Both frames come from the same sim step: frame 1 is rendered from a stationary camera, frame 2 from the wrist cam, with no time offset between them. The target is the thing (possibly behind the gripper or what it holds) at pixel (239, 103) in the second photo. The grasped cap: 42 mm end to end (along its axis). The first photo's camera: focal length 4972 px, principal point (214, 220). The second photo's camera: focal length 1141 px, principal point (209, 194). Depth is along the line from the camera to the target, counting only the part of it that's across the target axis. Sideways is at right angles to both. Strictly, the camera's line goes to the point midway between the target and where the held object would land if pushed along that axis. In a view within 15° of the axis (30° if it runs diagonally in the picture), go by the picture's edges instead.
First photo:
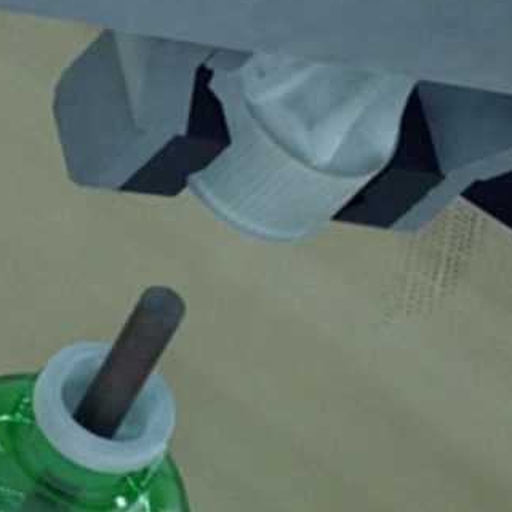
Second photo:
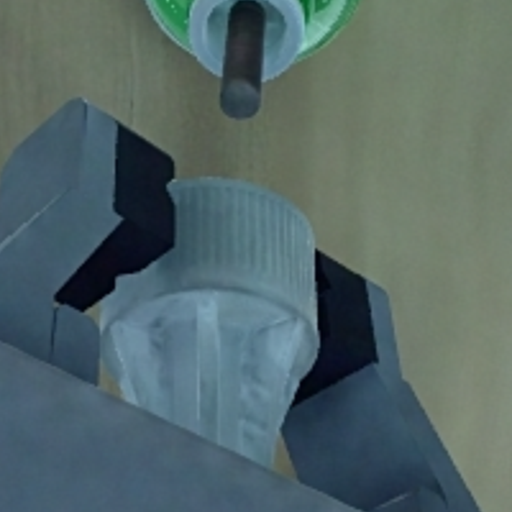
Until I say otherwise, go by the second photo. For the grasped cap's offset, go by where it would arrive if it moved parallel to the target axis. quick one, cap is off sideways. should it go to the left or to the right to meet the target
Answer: to the right
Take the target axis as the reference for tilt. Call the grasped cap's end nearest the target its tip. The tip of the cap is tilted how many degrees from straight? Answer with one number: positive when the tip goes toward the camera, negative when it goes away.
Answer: +12°
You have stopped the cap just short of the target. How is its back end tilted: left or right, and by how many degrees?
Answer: Right, 5°
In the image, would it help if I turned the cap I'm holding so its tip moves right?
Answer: Yes
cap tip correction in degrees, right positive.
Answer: 5
